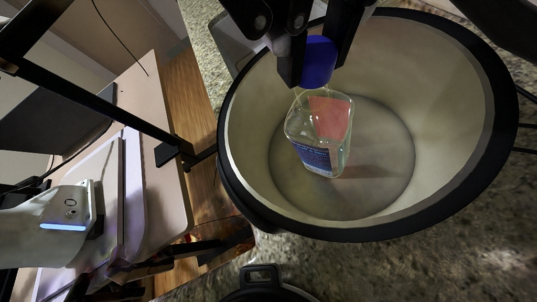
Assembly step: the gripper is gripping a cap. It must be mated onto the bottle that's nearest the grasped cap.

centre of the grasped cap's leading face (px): (310, 72)
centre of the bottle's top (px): (309, 84)
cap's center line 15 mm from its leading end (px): (313, 54)
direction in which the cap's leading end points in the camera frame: [0.09, 0.37, 0.92]
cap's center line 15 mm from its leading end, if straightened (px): (306, 55)
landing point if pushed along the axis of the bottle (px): (311, 79)
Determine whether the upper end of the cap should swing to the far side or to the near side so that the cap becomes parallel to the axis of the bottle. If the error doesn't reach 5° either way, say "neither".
neither
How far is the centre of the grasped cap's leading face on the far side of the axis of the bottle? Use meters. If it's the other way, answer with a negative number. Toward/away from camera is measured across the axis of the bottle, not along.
0.004
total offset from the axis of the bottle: 0.004 m
